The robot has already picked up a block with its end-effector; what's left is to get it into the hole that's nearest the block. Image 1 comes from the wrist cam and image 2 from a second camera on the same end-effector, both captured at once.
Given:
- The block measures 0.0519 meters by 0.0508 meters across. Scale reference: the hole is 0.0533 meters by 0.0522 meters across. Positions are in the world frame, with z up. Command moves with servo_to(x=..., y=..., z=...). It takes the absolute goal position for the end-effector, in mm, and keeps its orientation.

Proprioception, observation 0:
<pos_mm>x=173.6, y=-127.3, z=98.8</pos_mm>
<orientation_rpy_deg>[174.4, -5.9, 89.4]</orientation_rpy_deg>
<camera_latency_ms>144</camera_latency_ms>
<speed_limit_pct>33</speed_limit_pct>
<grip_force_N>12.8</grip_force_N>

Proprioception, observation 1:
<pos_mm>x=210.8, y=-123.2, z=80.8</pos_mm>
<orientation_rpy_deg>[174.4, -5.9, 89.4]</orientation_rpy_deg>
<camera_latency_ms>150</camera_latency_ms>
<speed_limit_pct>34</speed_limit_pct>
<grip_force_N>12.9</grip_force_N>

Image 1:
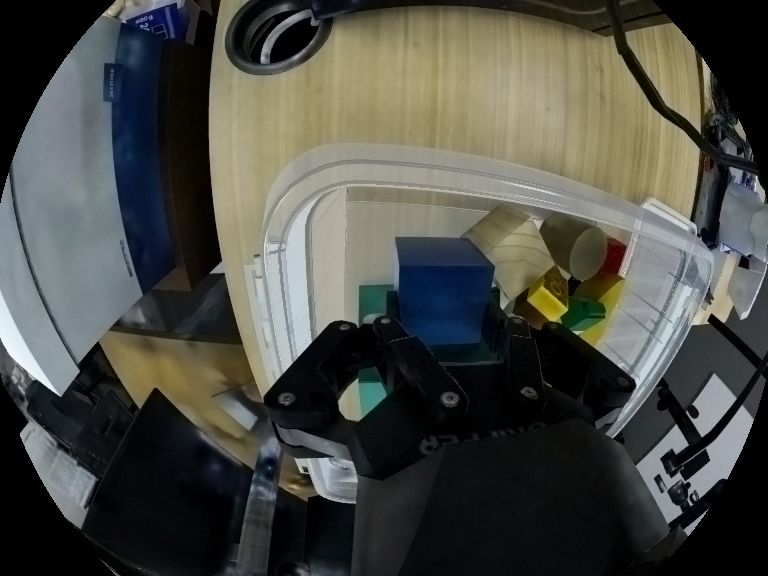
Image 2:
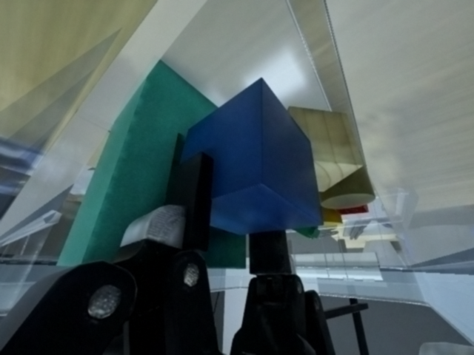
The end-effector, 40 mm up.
servo_to(x=210.8, y=-123.2, z=120.8)
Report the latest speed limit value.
34%
